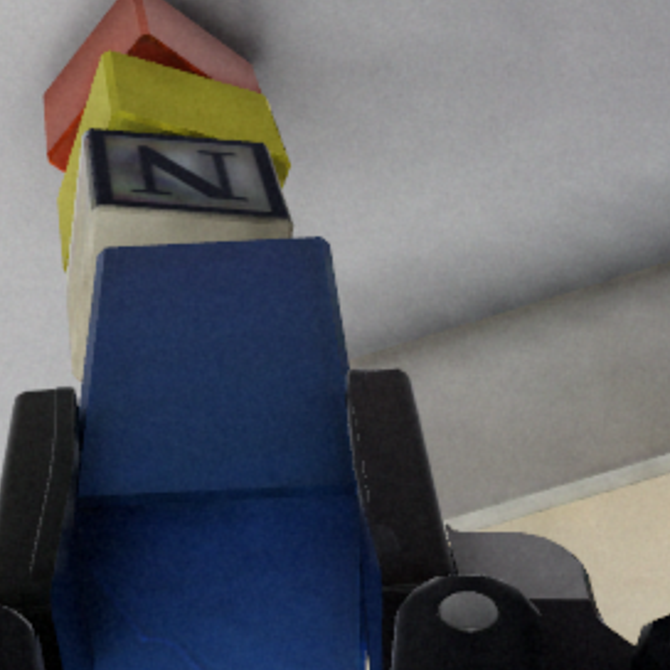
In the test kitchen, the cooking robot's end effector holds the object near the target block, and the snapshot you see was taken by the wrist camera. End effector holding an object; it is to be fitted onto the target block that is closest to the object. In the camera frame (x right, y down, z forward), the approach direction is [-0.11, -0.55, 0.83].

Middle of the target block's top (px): (181, 304)
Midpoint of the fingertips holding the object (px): (218, 447)
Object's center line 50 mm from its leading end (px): (221, 568)
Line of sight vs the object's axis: 28°
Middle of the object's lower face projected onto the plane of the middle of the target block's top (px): (193, 234)

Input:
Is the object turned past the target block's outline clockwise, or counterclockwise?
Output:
counterclockwise

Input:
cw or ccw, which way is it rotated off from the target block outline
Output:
ccw

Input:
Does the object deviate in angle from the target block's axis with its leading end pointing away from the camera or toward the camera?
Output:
Away

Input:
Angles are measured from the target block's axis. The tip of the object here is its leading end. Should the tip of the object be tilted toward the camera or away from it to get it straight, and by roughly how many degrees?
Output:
Toward the camera, 3°

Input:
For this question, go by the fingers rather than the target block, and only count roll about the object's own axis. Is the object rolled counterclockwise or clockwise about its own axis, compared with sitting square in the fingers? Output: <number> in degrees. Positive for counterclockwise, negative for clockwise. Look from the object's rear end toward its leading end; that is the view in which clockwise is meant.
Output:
-1

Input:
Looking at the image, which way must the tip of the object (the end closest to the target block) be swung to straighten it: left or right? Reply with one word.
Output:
left

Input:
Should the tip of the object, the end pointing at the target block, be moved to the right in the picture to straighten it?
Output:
No

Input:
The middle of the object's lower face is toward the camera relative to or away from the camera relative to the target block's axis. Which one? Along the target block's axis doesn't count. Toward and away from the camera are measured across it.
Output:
Toward

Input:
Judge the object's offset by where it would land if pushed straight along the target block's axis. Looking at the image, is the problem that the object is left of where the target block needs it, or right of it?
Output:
It's right of it.

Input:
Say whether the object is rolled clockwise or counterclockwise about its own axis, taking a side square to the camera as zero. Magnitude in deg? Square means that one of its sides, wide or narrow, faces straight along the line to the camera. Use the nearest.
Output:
Counterclockwise, 2°
